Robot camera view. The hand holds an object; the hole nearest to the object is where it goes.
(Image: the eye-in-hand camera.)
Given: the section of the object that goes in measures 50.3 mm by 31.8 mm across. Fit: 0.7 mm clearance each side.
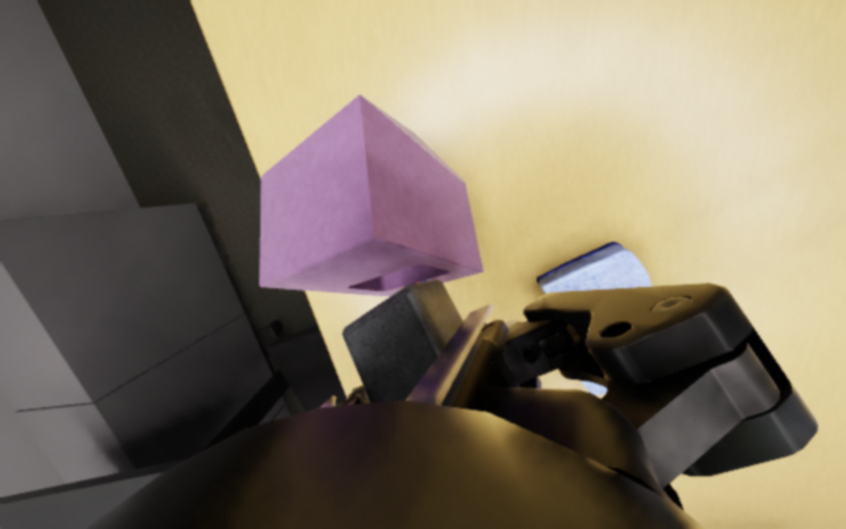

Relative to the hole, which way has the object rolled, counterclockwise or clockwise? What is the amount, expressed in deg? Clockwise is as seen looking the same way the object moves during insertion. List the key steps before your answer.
Across its leading end, its midline runs from (359, 321) to (425, 279)
Matched to the hole, that would run from (359, 321) to (425, 279)
So it's rolled about 0°
Answer: 0 degrees

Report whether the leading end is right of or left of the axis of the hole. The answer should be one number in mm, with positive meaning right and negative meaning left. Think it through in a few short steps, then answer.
Leading end at (390, 302), hole at (398, 280)
Gap along the axis ≈ 13.8 mm
Pushed straight in, it lands at (387, 275)
Its miss has a component of 11.3 px left
Scale that way ≈ 1.88 px/mm
Offset = 11.3 / 1.88 = 6.0 mm
Answer: -6.0

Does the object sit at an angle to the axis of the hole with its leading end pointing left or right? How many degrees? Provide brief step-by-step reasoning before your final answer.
Leading end at (390, 302)
30 mm back along its center line: (417, 358)
If it were straight, that would be at (396, 365)
The difference has a component of 20.9 px right
At about 2.12 px/mm, that's 20.9 / 2.12 = 9.9 mm
Its back end leans asin(9.9 / 30) = 19° that way, so its leading end points left
Answer: 19 degrees left
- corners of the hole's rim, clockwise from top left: (344, 287), (419, 263), (453, 272), (384, 291)
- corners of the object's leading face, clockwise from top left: (338, 328), (408, 283), (439, 276), (377, 316)
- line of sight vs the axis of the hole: 77 degrees
